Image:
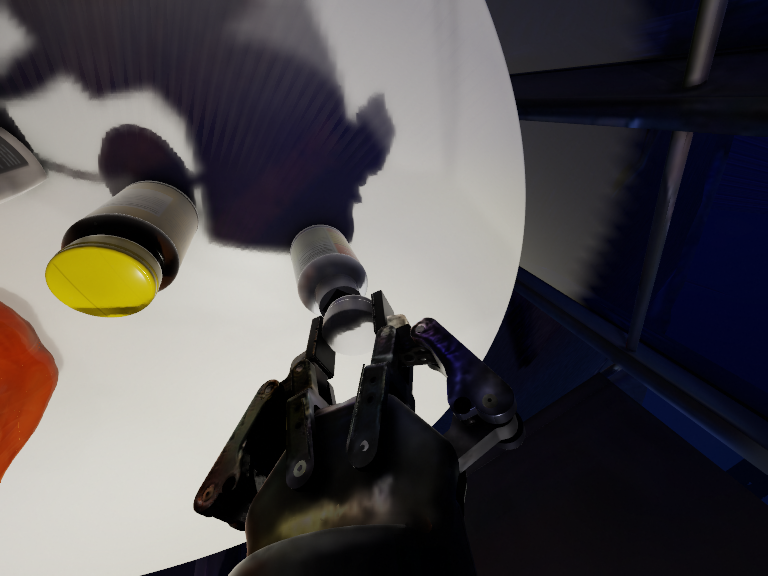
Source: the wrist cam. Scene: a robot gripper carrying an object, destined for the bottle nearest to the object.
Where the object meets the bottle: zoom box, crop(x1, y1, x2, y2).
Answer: crop(300, 270, 410, 380)
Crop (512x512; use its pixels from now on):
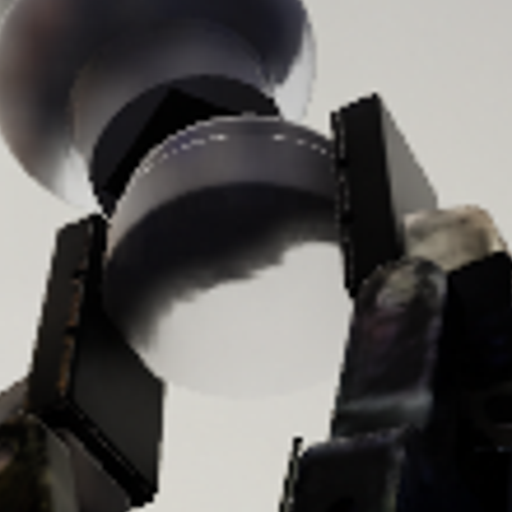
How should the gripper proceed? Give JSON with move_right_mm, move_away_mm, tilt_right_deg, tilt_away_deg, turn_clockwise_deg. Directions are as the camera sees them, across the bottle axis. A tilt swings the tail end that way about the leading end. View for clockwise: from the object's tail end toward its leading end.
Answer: {"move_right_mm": -4.7, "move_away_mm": 1.4, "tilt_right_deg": 15, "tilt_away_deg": 4, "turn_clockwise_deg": 0}
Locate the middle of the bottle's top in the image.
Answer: x=192, y=162
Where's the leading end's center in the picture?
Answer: x=249, y=218
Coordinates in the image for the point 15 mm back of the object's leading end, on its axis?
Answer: x=249, y=288
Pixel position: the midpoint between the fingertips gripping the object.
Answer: x=246, y=205
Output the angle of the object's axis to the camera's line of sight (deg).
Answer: 39°
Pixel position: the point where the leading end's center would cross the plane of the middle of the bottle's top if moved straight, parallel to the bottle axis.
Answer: x=217, y=143
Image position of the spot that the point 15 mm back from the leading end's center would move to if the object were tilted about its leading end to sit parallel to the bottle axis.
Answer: x=278, y=284
